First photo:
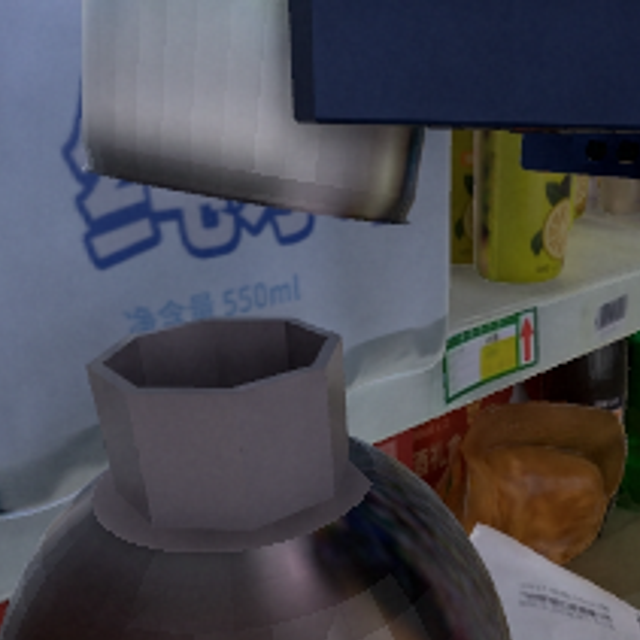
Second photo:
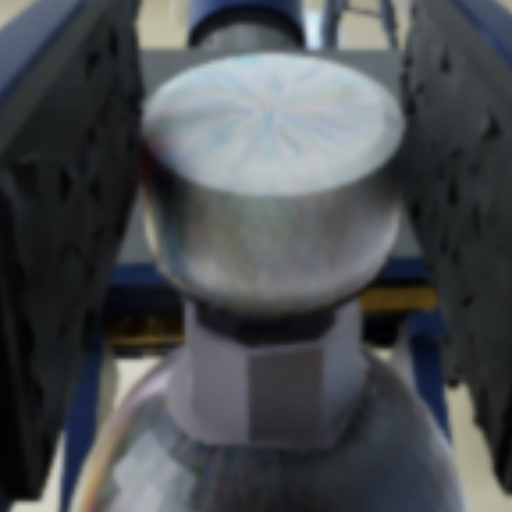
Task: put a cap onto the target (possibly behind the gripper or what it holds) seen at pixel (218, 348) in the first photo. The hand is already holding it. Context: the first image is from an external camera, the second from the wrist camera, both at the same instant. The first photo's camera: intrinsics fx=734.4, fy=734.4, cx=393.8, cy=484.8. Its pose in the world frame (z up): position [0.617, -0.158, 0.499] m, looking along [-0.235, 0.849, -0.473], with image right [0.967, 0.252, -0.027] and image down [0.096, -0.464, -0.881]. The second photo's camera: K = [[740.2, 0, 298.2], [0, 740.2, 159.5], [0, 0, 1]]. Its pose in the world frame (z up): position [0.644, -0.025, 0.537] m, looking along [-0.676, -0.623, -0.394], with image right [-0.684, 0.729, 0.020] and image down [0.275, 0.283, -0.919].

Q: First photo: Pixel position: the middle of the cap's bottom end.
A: [254, 196]

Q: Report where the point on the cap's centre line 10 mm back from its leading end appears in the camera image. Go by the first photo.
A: [264, 84]

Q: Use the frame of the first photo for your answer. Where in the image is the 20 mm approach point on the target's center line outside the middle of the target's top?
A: [188, 141]

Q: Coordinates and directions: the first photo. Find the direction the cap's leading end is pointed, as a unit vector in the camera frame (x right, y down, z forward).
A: [-0.16, 0.91, 0.37]

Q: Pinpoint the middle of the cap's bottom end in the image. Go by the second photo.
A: [272, 228]

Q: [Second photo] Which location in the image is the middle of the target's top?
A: [270, 298]

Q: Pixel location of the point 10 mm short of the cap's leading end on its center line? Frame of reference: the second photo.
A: [272, 167]

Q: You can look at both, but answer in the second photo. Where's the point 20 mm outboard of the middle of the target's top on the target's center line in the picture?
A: [271, 173]

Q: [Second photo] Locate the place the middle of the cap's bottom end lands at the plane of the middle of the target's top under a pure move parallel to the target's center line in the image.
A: [271, 322]

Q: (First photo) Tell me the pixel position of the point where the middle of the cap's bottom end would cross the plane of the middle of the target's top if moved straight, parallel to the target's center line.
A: [270, 338]

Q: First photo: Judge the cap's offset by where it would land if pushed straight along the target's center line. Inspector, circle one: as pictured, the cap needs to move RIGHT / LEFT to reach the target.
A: Left

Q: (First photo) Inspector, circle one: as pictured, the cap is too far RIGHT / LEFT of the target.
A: Right

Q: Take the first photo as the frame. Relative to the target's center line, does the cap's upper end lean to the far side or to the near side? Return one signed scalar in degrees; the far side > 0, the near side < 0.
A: +4

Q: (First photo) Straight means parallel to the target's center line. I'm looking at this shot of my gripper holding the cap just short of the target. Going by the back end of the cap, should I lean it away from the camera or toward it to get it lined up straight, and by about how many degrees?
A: Toward the camera, 4°

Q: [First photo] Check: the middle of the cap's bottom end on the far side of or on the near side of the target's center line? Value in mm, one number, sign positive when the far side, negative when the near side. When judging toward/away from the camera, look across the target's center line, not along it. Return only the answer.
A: +2.0

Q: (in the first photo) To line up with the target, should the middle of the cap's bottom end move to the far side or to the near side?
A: near side

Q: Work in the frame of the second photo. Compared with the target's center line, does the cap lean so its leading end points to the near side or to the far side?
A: far side

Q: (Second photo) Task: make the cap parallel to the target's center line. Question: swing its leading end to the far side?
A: no
